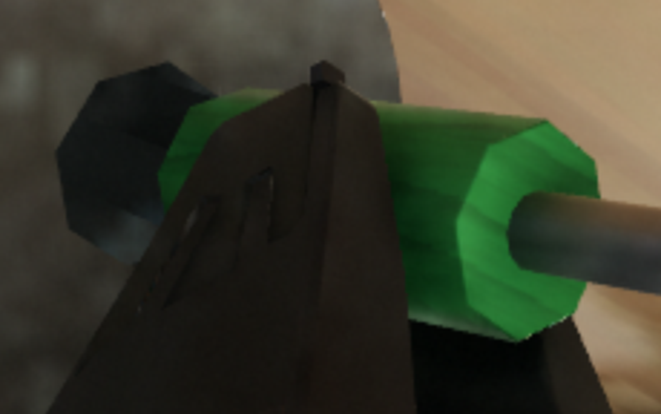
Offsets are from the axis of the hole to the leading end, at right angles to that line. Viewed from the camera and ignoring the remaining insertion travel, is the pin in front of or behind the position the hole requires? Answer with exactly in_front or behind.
behind
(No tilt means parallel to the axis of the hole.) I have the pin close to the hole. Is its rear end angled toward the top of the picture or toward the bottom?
Top
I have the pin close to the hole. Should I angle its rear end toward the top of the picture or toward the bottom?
Bottom
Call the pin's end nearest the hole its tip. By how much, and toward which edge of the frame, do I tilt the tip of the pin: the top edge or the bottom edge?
7° toward the top edge
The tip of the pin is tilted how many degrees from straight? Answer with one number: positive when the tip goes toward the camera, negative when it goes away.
+4°
